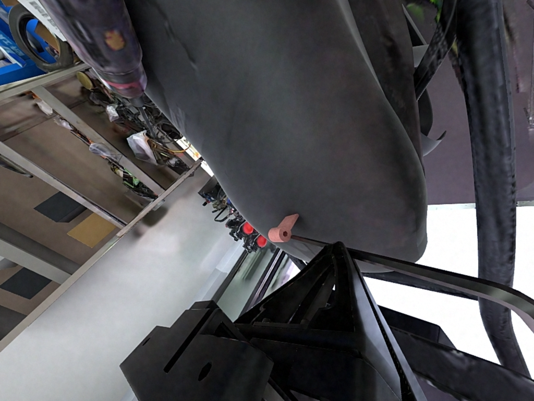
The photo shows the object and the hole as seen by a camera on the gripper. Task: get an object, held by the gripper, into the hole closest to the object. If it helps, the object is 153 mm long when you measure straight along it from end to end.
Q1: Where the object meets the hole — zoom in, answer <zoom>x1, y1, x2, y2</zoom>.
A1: <zoom>250, 200, 350, 300</zoom>
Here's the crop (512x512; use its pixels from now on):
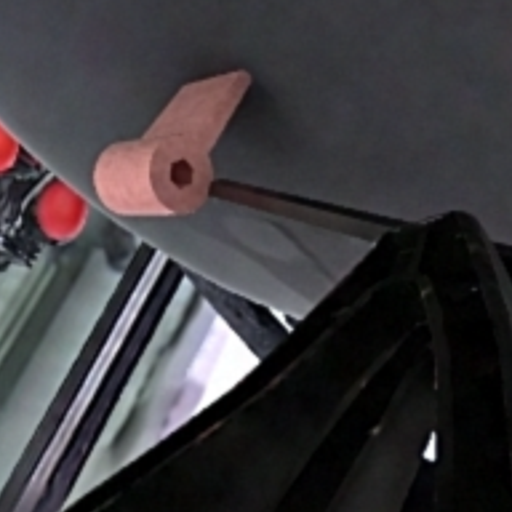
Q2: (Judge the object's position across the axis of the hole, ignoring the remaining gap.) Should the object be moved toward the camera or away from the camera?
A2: toward the camera
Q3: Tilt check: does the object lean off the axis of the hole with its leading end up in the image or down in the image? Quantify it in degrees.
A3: 7° up
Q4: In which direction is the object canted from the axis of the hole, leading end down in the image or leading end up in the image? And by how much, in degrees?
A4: 7° up
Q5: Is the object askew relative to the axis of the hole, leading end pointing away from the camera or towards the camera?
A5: Away
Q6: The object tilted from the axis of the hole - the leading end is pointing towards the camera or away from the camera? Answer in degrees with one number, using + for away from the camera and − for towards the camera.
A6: 14
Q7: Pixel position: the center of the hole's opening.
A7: (181, 173)
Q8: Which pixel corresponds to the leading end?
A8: (218, 190)
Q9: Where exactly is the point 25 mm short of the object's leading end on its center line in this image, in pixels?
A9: (273, 205)
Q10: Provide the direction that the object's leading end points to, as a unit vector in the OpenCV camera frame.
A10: [-0.27, 0.09, 0.96]
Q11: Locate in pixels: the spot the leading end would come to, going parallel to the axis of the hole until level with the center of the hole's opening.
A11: (213, 191)
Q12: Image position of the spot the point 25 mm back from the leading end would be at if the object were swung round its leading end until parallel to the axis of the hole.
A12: (298, 187)
